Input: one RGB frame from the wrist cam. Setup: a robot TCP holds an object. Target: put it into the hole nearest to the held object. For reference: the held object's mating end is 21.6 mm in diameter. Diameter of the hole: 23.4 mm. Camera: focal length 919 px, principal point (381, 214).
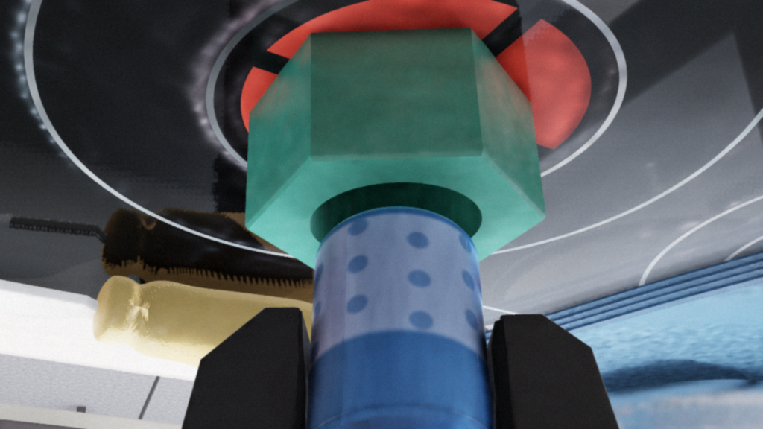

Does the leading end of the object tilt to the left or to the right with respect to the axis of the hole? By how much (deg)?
1° right
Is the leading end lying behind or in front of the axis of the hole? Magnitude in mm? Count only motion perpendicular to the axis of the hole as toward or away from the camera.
0.1 mm behind
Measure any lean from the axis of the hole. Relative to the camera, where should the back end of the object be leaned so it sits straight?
Away from the camera
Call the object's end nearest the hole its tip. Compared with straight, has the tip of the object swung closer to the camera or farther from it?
farther
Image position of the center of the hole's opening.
(395, 224)
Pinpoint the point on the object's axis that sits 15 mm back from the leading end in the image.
(398, 351)
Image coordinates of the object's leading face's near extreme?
(394, 202)
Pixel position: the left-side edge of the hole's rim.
(310, 228)
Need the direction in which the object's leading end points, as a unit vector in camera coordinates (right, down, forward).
[0.00, -0.73, 0.68]
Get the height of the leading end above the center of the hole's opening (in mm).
5.0
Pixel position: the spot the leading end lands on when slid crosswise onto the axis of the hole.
(397, 258)
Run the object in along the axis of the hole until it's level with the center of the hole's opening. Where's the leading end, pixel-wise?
(395, 225)
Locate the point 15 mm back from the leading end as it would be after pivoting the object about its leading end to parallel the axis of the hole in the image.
(401, 366)
